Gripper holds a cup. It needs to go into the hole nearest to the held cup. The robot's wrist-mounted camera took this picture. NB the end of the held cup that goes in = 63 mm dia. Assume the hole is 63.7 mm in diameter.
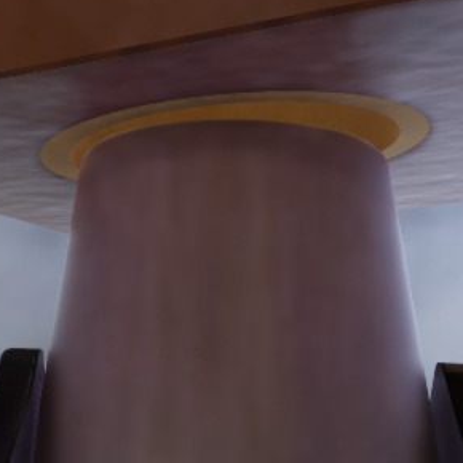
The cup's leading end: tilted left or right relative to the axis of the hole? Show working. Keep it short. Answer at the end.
Leading end at x=234, y=158
50 mm back along its center line: x=232, y=437
If it were straight, that would be at x=256, y=436
The difference has a component of 23.7 px left
At about 5.73 px/mm, that's 23.7 / 5.73 = 4.1 mm
Its rear end leans asin(4.1 / 50) = 5° that way, so its leading end points right
Answer: Right
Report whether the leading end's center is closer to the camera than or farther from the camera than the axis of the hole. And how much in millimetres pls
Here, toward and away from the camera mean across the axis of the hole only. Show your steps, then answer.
Leading end at x=234, y=158, hole at x=234, y=149
Gap along the axis ≈ 3.2 mm
Pushed straight in, it lands at x=233, y=142
Its miss has a component of 7.3 px closer to the camera
Scale that way ≈ 1.27 px/mm
Offset = 7.3 / 1.27 = 5.7 mm
Answer: 5.7 mm closer
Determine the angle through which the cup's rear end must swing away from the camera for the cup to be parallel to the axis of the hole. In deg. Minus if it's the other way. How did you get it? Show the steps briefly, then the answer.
If it were straight, the cup would be seen about 77° from end-on
It's seen about 75° from end-on
Its rear end leans 77 - 75 = 2° closer to the camera, so its leading end points farther from the camera
Answer: +2
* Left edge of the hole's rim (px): x=70, y=162
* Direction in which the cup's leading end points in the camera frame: [0.01, -0.96, 0.27]
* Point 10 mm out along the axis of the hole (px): x=238, y=200
